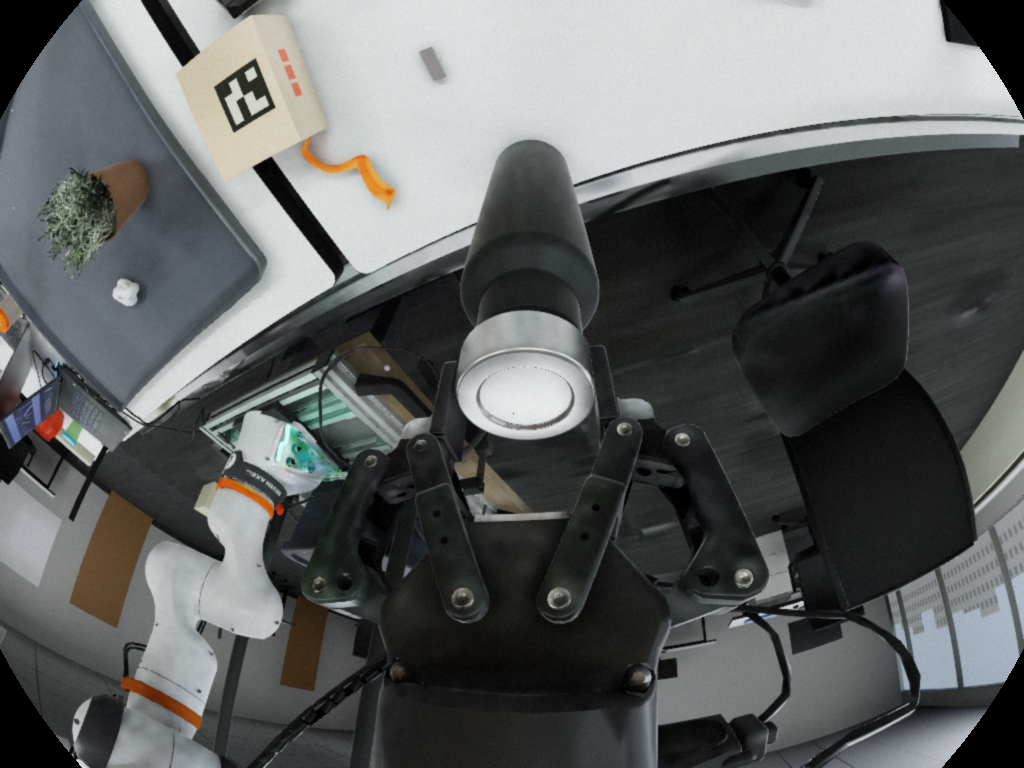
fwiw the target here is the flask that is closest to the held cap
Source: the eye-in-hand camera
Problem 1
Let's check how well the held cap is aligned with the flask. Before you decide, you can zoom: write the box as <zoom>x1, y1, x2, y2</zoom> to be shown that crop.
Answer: <zoom>410, 240, 640, 470</zoom>
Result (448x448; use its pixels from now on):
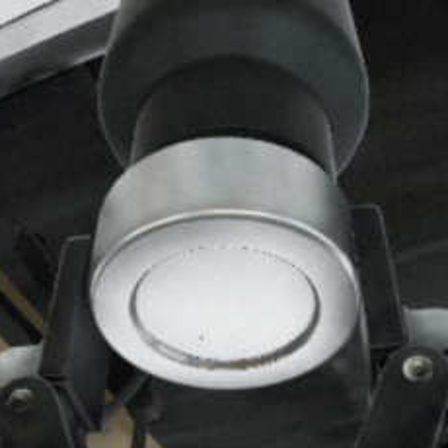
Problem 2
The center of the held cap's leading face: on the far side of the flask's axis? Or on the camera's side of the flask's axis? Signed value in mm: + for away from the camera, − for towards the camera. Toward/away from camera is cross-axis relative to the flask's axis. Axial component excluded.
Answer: 2.4
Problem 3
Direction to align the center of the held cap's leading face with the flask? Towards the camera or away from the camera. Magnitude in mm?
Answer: Towards, 2.4 mm
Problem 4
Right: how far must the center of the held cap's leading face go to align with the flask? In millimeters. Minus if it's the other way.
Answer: 1.1
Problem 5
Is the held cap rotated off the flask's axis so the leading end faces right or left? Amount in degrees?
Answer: 0 degrees
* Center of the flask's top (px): (231,213)
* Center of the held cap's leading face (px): (226,237)
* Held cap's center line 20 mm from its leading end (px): (225,307)
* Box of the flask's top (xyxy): [122, 125, 339, 287]
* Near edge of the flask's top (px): (233,124)
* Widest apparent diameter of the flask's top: 217 px
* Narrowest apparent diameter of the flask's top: 162 px
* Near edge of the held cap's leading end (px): (227,135)
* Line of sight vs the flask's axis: 42 degrees
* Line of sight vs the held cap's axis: 45 degrees
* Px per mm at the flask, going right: 4.5
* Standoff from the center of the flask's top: 5.3 mm
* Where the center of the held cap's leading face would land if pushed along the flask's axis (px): (226,221)
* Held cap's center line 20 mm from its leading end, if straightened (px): (224,306)
